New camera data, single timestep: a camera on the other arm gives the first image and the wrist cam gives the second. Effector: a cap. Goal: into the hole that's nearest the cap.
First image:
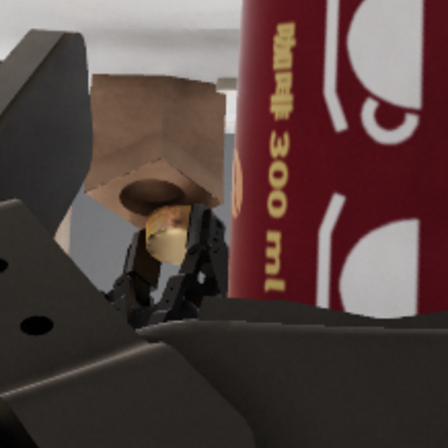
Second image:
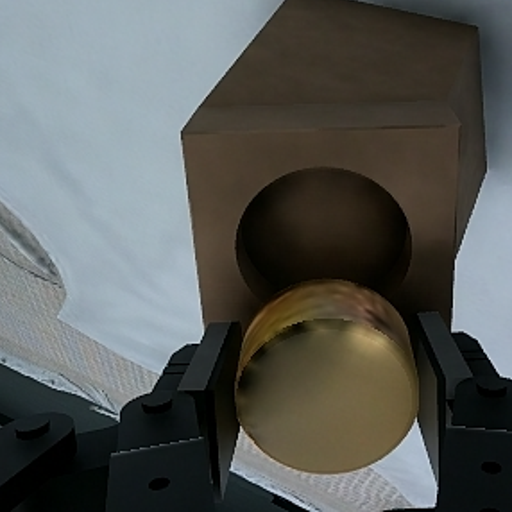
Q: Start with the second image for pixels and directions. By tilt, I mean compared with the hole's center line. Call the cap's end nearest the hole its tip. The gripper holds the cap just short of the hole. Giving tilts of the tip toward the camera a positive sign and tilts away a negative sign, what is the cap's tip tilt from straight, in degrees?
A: -3°
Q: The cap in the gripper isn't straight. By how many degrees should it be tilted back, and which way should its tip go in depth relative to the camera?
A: 3°, tip toward the camera
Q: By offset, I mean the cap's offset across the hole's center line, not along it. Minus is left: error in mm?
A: 0.8 mm
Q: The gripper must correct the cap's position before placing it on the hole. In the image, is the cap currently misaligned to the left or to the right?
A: To the right
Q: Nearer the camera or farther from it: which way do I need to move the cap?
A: Nearer the camera.
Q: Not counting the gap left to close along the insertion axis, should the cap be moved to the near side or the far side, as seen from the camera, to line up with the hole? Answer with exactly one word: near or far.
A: near
